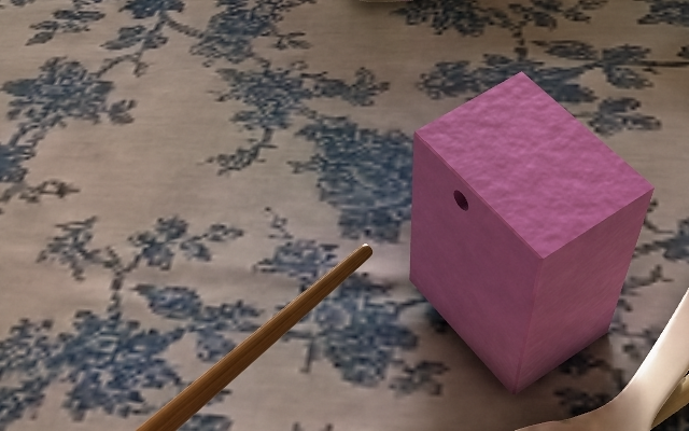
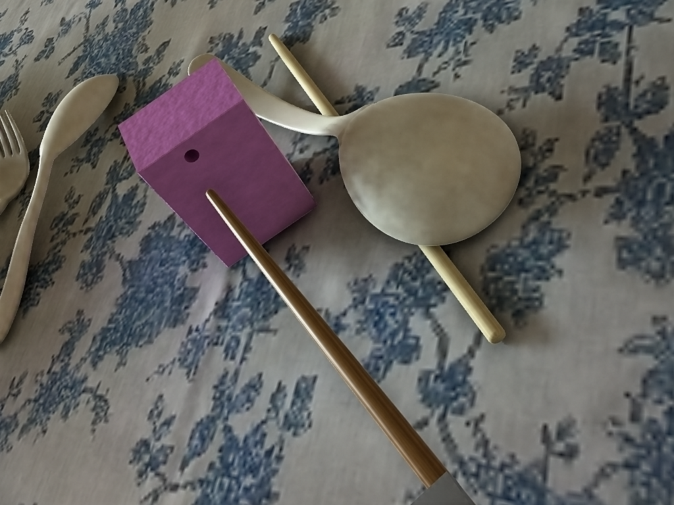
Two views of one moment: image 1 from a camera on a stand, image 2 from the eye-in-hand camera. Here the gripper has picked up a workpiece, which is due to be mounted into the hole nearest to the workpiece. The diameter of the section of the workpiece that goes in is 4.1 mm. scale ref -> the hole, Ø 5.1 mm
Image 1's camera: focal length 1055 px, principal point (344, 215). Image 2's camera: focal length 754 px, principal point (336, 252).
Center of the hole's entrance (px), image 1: (461, 200)
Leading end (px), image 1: (369, 248)
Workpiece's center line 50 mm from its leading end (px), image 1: (182, 408)
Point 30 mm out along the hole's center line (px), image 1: (348, 267)
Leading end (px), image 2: (209, 191)
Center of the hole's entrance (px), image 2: (191, 156)
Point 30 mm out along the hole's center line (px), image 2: (218, 207)
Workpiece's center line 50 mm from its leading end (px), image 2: (291, 295)
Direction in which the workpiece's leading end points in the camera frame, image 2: [-0.54, -0.61, 0.58]
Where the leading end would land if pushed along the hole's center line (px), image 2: (187, 149)
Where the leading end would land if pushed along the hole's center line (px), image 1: (462, 192)

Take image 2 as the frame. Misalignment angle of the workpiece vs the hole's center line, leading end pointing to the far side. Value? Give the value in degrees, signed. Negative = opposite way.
-6

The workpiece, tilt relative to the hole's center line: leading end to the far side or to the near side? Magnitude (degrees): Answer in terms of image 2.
Near side, 6°

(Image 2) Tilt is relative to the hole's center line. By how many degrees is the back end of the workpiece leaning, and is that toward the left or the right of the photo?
8°, toward the right.

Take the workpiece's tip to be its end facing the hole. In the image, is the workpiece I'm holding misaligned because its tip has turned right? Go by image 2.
No

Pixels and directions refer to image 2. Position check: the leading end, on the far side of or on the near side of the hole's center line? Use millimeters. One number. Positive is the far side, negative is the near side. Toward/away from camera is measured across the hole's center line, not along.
-3.0

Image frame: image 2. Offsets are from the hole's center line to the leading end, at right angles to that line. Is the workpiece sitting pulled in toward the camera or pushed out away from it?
Pulled in toward the camera, 3.0 mm.

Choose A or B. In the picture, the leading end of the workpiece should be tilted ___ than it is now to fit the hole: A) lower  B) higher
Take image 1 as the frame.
A
